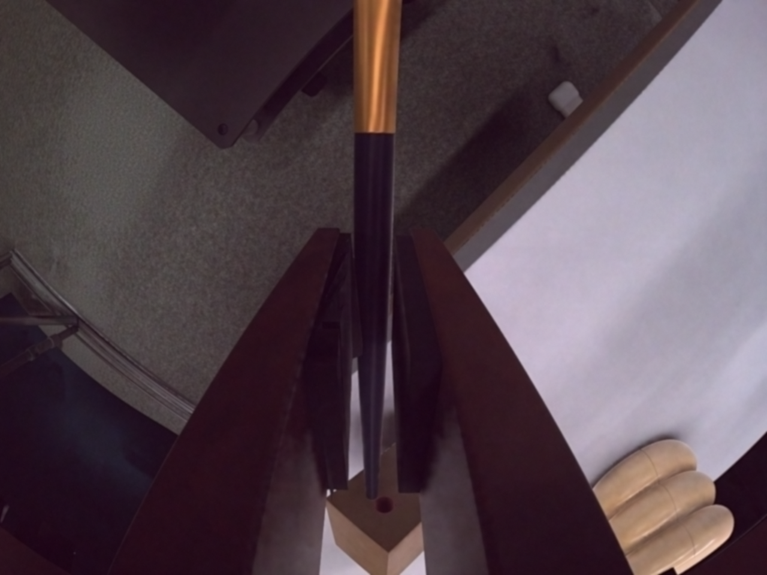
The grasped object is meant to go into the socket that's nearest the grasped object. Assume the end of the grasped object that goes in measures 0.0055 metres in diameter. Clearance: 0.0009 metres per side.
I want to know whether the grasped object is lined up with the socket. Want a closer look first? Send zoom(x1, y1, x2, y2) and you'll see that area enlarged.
zoom(310, 440, 410, 540)
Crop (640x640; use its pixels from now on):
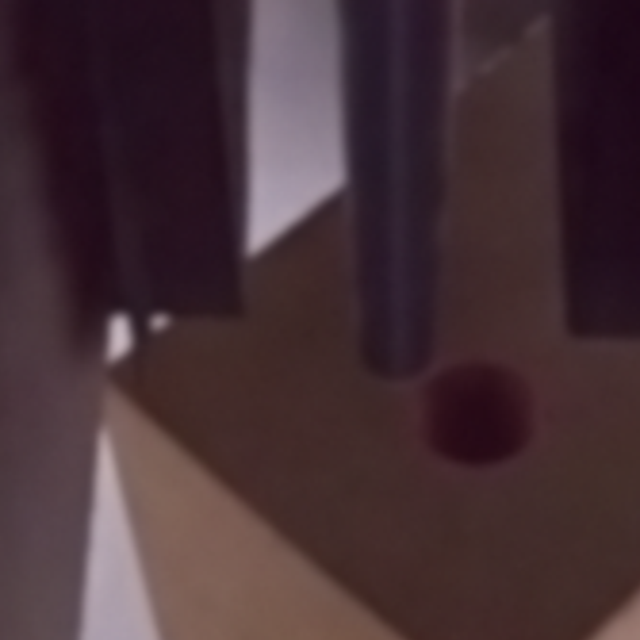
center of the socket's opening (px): (477, 413)
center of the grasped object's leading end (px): (397, 364)
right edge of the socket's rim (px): (540, 413)
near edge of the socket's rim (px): (477, 466)
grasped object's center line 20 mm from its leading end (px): (396, 161)
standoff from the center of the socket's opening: 12.4 mm
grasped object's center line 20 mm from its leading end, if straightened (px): (392, 164)
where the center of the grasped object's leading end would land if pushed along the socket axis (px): (399, 463)

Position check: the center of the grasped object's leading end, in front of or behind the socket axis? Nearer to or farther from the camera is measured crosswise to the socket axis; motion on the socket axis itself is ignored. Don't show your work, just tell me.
in front
